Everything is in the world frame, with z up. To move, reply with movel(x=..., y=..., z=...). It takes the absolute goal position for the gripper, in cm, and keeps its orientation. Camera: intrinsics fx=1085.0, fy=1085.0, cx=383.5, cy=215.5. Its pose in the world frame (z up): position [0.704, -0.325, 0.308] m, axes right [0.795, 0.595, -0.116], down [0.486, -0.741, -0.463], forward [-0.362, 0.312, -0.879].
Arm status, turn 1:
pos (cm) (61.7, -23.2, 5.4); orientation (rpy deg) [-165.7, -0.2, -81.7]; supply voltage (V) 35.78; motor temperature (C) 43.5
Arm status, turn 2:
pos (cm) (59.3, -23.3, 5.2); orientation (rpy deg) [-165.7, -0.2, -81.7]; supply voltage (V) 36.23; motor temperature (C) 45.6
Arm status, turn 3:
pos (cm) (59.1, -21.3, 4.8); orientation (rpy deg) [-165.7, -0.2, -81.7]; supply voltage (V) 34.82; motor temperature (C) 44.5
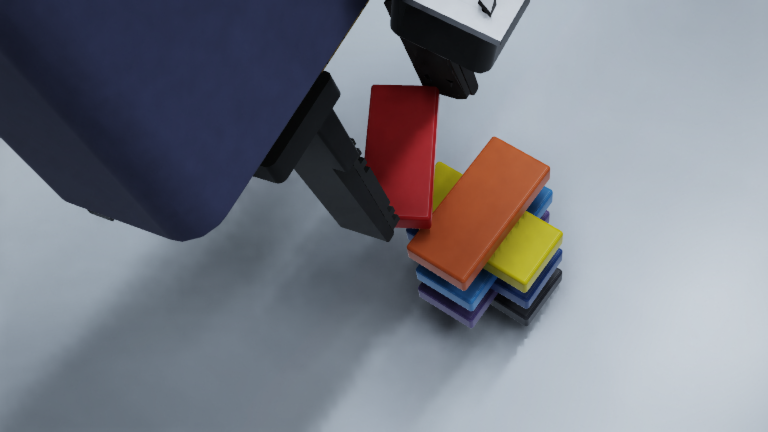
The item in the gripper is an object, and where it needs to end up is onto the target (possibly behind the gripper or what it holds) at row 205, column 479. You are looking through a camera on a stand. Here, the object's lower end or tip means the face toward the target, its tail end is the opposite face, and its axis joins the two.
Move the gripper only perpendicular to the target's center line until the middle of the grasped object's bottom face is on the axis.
movel(x=61.7, y=-21.2, z=4.8)
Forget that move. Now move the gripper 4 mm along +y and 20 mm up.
movel(x=59.1, y=-20.9, z=6.8)
